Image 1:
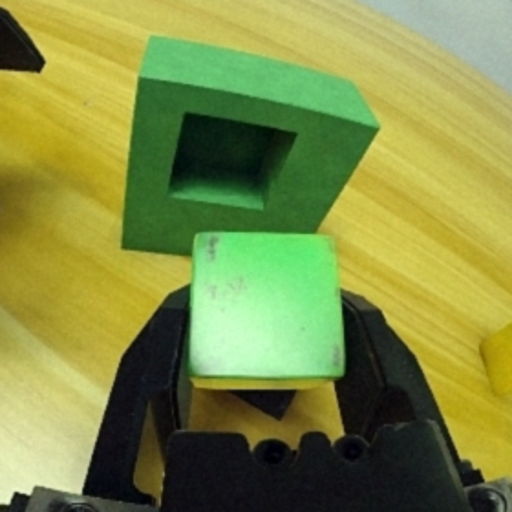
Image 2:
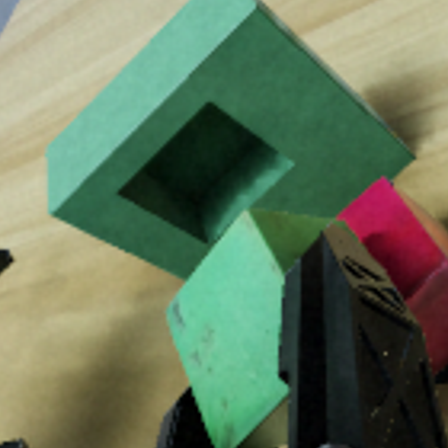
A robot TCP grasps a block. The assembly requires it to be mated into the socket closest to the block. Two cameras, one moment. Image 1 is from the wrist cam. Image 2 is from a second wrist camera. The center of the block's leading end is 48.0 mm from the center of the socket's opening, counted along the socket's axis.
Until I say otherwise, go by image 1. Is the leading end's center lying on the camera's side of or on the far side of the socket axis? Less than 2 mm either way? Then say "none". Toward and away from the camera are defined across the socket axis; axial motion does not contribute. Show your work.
Image 1: leading end at (259, 259), socket at (228, 166)
Image 2: leading end at (257, 263), socket at (209, 177)
Let g be the gap along the axis, d the offset away from image 1's camera, and s the offset to the right in image 1
s ≈ 6.9 mm
In image 1 it looks 30.4 mm out along the axis: 0.65 g + 0.76 d - 0.03 s = 30.4
In image 2 it looks 3.9 mm across the axis (right is positive): 0.76 d + 0.65 s = 3.9
Solving: g = 48.0 mm, d = -0.8 mm
=> none
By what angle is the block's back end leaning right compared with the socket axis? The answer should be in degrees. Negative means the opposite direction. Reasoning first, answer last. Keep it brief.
Leading end at (259, 259)
30 mm back along its center line: (260, 353)
If it were straight, that would be at (270, 347)
The difference has a component of 10.9 px left
At about 3.5 px/mm, that's 10.9 / 3.5 = 3.1 mm
Its back end leans asin(3.1 / 30) = 6° that way, so its leading end points right
=> -6
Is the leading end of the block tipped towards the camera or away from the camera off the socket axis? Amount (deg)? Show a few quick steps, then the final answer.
If it were straight, the block would be seen about 55° from end-on
It's seen about 67° from end-on
Its back end leans 67 - 55 = 12° away from the camera, so its leading end points towards the camera
=> towards, 12 degrees
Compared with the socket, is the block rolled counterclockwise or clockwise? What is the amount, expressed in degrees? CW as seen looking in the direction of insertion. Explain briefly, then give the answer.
Across its leading end, its midline runs from (197, 258) to (319, 261)
Matched to the socket, that would run from (198, 252) to (315, 266)
So it's rolled about 14° counterclockwise
=> counterclockwise, 14 degrees
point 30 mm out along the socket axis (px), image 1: (234, 221)
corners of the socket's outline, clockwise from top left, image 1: (184, 111), (299, 133), (263, 209), (166, 196)
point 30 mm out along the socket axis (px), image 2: (232, 237)
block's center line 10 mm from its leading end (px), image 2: (273, 293)
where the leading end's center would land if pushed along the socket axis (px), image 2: (215, 161)
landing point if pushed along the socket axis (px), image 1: (245, 162)
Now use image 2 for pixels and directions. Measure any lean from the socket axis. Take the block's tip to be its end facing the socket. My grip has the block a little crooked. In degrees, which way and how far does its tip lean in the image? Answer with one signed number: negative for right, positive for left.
5°
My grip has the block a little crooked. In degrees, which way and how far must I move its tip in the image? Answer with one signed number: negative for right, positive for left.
-5°
